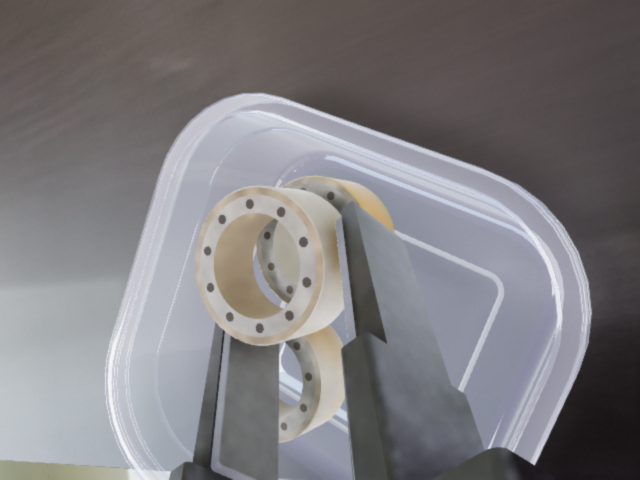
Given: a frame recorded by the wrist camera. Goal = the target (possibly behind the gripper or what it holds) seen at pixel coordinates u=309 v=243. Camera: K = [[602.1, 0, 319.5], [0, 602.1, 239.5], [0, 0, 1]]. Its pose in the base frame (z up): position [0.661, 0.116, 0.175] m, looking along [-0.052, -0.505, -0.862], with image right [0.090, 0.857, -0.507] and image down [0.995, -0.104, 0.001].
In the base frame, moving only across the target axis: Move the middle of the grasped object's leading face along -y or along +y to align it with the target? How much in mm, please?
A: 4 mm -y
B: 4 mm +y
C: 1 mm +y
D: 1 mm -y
D
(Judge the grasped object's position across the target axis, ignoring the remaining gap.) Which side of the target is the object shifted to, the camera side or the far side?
The camera side, 2 mm.
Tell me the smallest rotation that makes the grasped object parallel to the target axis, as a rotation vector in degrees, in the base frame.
[0, -1, 0]
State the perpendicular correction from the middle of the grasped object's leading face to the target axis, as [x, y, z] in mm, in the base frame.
[-5.3, -1.5, 0.0]
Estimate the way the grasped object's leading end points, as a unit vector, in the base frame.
[-0.02, -0.01, -1.00]
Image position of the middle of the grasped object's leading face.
(292, 262)
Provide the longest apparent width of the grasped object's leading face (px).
146 px
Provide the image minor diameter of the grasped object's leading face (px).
122 px
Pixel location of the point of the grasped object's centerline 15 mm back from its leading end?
(261, 265)
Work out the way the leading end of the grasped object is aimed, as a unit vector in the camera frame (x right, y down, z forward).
[0.50, -0.02, 0.87]
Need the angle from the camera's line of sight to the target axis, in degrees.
31°
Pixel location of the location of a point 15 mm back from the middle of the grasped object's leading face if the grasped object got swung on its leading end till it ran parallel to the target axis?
(260, 264)
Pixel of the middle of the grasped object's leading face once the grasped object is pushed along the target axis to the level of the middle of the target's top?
(315, 260)
